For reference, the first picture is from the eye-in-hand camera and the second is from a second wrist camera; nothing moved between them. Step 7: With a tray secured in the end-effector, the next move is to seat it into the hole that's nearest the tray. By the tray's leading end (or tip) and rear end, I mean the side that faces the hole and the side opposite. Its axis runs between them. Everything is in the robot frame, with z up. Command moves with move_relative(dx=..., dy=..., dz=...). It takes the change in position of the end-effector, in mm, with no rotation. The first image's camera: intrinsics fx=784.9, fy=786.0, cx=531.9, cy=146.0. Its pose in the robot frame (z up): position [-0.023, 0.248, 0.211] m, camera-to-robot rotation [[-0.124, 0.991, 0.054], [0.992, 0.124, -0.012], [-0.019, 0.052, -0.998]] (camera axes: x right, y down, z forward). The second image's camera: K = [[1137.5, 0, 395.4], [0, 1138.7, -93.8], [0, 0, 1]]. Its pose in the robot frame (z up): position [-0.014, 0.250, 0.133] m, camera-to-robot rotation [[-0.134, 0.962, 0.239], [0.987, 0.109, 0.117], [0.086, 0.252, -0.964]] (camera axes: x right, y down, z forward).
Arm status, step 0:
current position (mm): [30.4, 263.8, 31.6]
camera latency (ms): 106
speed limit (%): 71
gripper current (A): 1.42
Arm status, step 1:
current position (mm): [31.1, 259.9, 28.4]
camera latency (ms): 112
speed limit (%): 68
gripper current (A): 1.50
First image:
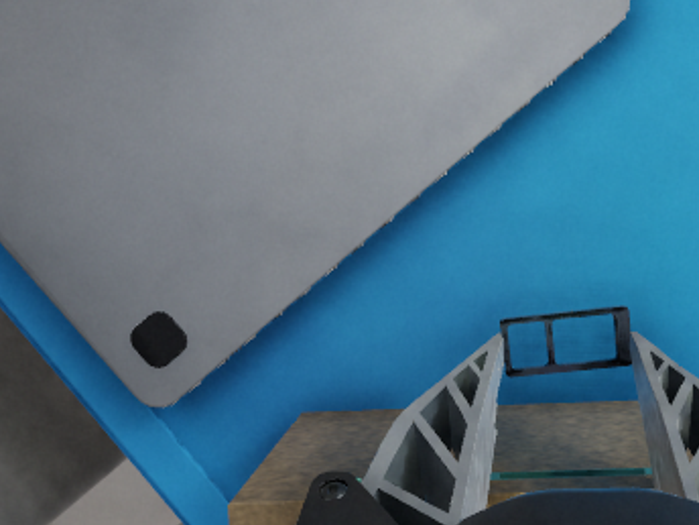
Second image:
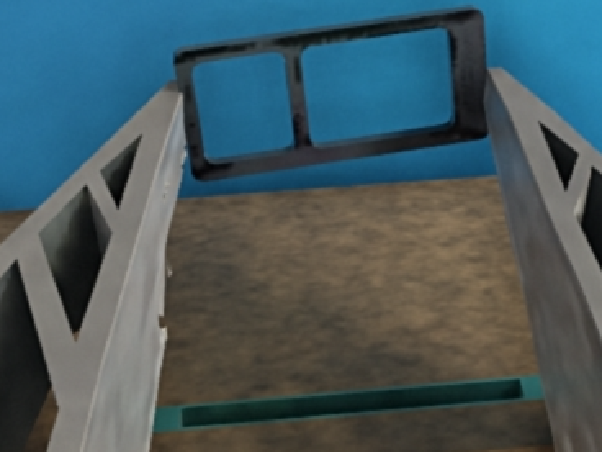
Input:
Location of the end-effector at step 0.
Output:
[30.4, 263.8, 31.6]
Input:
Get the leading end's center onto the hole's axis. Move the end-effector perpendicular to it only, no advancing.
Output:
move_relative(dx=0.1, dy=-0.5, dz=13.1)
